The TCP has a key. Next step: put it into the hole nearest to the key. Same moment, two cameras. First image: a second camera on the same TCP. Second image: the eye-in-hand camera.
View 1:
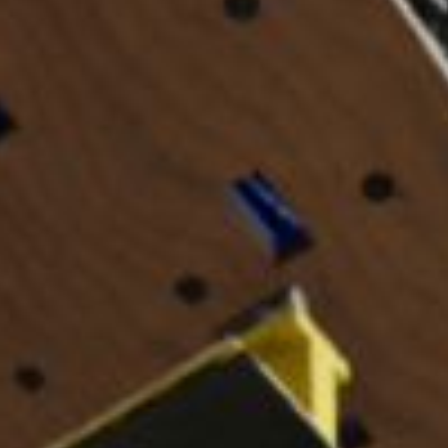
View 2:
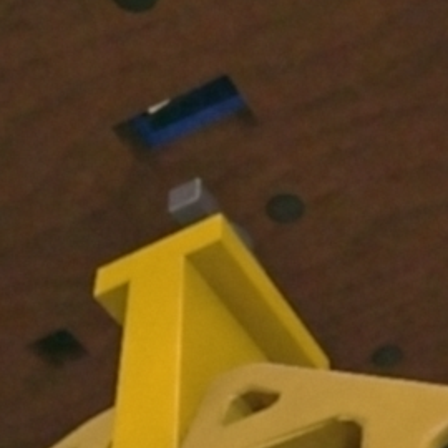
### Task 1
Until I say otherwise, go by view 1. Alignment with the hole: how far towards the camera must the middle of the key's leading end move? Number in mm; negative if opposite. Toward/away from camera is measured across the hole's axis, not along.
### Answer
4
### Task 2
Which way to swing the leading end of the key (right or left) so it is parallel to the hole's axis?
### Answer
right
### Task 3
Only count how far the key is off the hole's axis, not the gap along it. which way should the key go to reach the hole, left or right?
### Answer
left
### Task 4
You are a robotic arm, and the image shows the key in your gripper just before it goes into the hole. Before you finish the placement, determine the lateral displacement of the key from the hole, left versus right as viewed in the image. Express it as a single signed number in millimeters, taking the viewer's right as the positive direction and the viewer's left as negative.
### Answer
+1 mm
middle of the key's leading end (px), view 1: [258, 313]
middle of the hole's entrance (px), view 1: [265, 219]
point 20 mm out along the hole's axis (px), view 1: [254, 283]
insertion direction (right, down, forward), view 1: [0.11, -0.55, 0.83]
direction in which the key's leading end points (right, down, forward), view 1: [0.04, -0.55, 0.83]
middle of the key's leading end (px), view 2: [219, 231]
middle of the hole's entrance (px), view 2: [185, 125]
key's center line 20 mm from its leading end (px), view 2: [220, 353]
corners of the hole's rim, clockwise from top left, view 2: [111, 128], [226, 74], [258, 123], [147, 172]
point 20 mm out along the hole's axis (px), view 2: [180, 222]
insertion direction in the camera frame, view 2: [-0.11, -0.66, 0.74]
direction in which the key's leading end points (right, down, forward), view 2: [-0.12, -0.60, 0.79]
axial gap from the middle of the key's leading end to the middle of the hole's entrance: 22 mm
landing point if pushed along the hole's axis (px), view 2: [219, 124]
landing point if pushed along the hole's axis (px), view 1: [269, 241]
